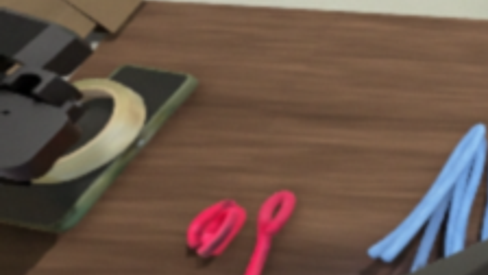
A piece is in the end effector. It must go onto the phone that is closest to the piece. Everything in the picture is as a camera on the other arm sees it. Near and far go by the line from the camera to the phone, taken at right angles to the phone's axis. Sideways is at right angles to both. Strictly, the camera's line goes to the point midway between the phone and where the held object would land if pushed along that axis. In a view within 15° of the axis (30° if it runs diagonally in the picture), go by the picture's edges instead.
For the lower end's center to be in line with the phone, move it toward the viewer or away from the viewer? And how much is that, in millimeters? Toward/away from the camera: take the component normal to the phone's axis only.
Can't tell exactly from this view: somewhere between 11.0 mm toward and 0.0 mm. A closer look or another angle would help.
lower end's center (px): (82, 132)
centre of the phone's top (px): (89, 137)
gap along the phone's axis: 3.0 mm
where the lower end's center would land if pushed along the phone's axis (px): (85, 134)
